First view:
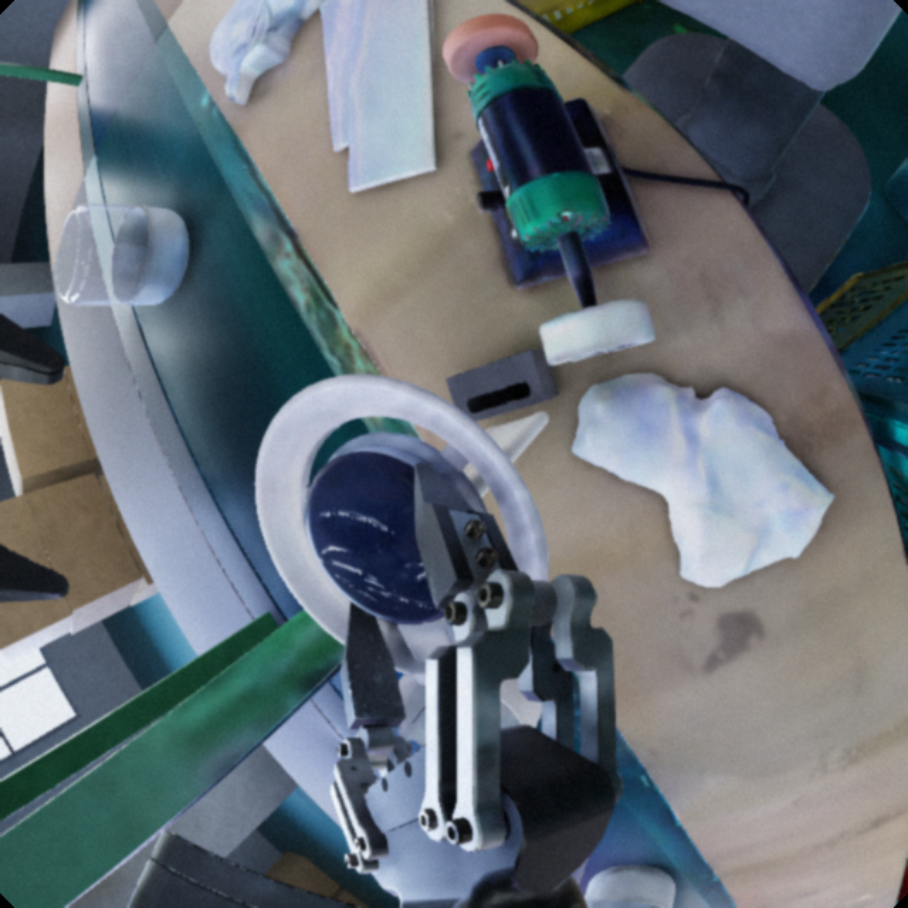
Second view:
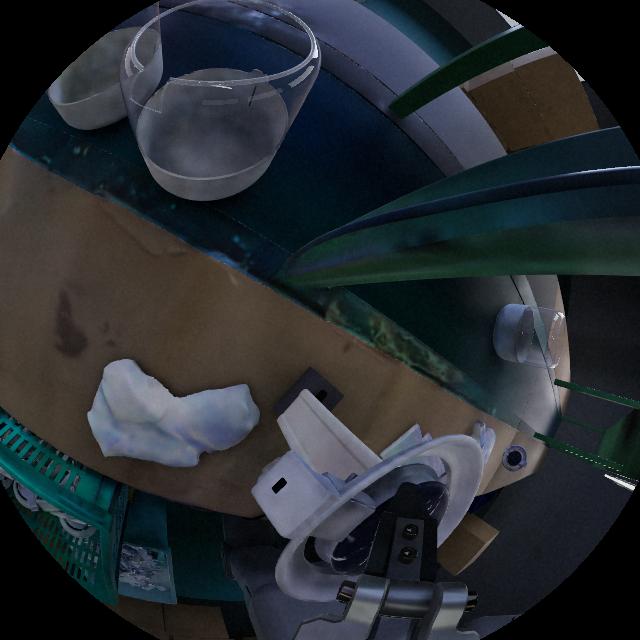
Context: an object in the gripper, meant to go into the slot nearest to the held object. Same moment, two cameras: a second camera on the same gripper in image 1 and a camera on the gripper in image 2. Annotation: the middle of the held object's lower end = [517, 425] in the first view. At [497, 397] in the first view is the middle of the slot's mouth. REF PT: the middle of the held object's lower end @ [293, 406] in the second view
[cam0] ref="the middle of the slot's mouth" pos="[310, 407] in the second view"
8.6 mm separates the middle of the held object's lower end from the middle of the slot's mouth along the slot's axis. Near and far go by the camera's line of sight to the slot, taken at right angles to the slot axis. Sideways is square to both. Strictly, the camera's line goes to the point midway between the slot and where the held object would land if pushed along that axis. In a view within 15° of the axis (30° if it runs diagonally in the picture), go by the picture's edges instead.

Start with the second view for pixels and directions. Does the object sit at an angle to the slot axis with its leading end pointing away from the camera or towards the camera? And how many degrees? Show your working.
If it were straight, the object would be seen about 32° from end-on
It's seen about 28° from end-on
Its tail end leans 32 - 28 = 4° towards the camera, so its leading end points away from the camera
Answer: 4 degrees away
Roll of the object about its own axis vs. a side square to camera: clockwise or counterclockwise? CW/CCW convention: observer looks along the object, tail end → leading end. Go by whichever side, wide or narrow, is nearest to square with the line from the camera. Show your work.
Across its leading end, its midline runs from [278, 423] to [307, 389]
Square to the camera, that would run from [274, 419] to [311, 394]
So it's rolled about 17° counterclockwise
Answer: Counterclockwise
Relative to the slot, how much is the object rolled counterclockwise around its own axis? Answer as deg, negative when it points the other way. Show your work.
Across its leading end, its midline runs from [278, 423] to [307, 389]
Matched to the slot, that would run from [278, 422] to [308, 390]
So it's rolled about 2° counterclockwise
Answer: 2
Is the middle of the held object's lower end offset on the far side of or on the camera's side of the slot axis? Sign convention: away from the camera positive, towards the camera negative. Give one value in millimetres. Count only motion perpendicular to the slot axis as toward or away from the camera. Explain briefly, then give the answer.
The second view: leading end at [293, 406], slot at [310, 407]
The first view: leading end at [517, 425], slot at [497, 397]
Let g be the gap along the axis, d the offset away from the second view's camera, and s the offset to the right in the second view
s ≈ -16.0 mm
In the second view it looks -13.9 mm out along the axis: 0.57 g + 0.82 d + 0.04 s = -13.9
In the first view it looks 25.2 mm across the axis (down is positive): -0.98 d - 0.2 s = 25.2
Solving: g = 9.0 mm, d = -22.4 mm
Answer: -22.4
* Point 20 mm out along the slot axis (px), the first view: [489, 400]
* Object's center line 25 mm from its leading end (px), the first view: [508, 433]
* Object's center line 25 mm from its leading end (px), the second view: [299, 415]
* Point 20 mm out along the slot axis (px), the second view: [317, 414]
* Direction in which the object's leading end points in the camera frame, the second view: [-0.37, -0.07, 0.93]
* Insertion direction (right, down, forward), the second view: [-0.41, -0.12, 0.90]
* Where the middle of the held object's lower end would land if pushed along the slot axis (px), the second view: [290, 403]
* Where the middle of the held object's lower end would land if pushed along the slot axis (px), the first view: [520, 423]
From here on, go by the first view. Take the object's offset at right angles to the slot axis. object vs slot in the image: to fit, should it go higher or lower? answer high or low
high
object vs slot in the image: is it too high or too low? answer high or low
low
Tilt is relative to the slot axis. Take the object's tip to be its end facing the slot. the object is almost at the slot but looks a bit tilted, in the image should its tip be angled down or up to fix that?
its tip should be angled down.
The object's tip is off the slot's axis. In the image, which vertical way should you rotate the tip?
Down
